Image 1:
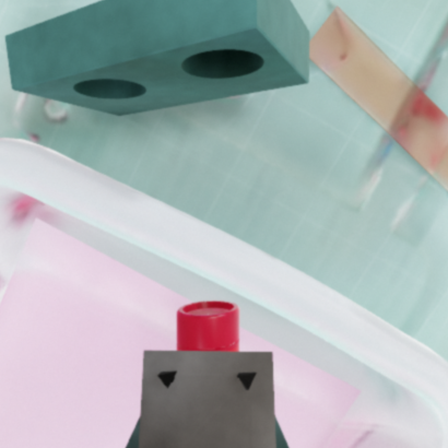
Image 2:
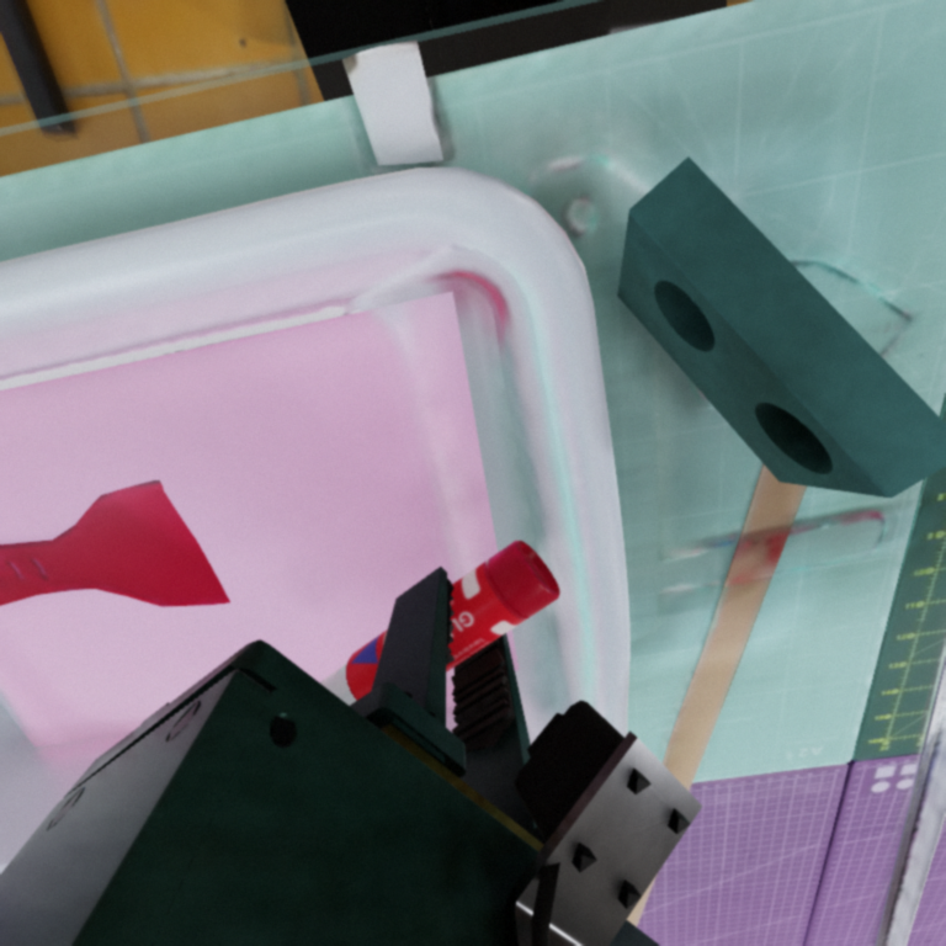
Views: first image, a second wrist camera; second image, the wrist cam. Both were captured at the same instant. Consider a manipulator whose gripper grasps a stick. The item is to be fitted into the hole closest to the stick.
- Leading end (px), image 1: [208, 307]
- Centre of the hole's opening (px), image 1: [222, 65]
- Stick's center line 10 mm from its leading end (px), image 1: [209, 329]
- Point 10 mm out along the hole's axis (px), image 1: [223, 95]
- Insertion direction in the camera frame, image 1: [-0.04, -0.98, -0.20]
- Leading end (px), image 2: [539, 566]
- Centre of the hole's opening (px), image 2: [790, 438]
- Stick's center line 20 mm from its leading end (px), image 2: [499, 596]
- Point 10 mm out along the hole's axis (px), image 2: [762, 457]
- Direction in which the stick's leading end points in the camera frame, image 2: [0.75, -0.63, -0.19]
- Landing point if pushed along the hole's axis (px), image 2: [762, 411]
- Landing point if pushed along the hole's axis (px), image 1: [199, 73]
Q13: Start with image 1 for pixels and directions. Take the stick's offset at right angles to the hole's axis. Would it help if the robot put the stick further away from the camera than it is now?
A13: No
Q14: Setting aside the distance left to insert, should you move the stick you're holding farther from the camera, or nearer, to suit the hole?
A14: Nearer
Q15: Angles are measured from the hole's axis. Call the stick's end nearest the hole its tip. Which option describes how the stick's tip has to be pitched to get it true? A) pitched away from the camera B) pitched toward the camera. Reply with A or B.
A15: B
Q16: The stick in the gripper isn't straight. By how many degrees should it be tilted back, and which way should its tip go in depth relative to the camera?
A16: 3.6°, tip toward the camera
